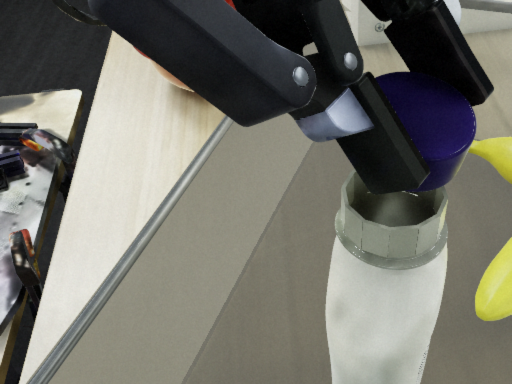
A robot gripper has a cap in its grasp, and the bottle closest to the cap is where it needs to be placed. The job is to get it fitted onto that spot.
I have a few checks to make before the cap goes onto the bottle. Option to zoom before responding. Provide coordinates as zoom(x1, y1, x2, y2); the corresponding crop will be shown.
zoom(310, 50, 510, 250)
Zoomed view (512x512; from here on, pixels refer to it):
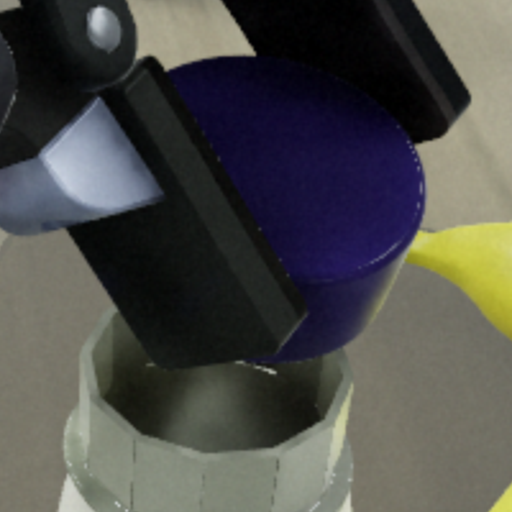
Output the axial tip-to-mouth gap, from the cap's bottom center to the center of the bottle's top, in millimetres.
8.7 mm
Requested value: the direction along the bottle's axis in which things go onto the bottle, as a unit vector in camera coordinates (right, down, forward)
[0.09, 0.73, 0.68]
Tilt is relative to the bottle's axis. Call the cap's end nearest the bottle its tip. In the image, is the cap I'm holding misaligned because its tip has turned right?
No
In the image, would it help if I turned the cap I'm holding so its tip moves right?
Yes
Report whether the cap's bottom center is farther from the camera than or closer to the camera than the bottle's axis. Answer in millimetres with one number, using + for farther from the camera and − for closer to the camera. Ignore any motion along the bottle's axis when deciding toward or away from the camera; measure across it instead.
15.1
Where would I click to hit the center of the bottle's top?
[215, 363]
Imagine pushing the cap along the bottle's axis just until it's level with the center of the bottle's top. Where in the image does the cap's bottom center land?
[232, 292]
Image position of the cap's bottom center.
[237, 245]
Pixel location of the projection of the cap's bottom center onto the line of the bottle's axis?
[220, 316]
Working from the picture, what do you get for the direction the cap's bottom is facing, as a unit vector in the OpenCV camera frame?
[-0.07, 0.57, 0.82]
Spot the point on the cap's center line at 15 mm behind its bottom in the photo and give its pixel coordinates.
[267, 172]
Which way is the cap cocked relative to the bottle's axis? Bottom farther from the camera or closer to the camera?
farther
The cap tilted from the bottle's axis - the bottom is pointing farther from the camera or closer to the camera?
farther
